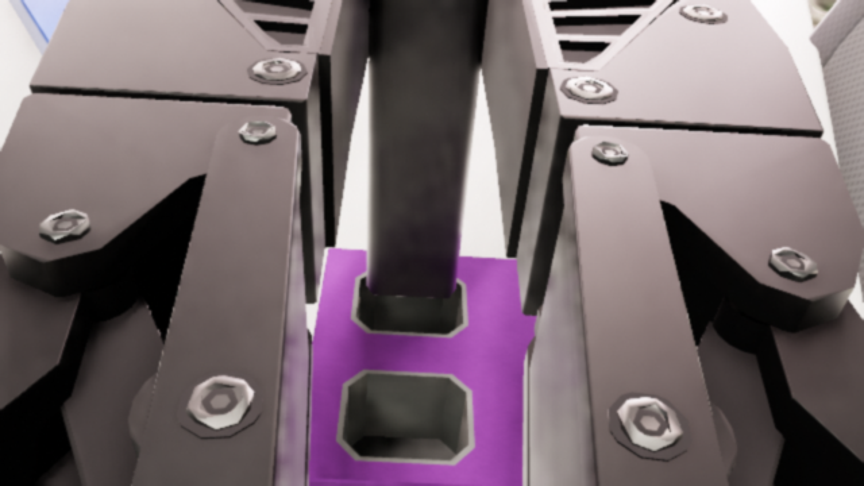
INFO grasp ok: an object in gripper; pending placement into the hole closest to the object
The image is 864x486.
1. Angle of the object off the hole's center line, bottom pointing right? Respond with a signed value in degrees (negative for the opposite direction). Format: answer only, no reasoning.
1
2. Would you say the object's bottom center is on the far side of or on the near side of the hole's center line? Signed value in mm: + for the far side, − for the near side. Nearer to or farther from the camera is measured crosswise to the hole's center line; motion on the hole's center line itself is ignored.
4.7
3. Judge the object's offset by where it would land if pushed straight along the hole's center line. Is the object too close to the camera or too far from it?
Too far
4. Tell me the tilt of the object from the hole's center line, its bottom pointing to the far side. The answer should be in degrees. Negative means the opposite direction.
0
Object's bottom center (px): x=411, y=282
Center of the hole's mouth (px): x=410, y=300
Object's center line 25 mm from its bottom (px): x=416, y=193
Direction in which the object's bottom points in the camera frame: [-0.06, 0.78, 0.63]
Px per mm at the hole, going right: 4.4
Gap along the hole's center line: 1.5 mm
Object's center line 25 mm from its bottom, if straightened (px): x=418, y=194
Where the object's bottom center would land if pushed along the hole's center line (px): x=410, y=286
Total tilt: 1°
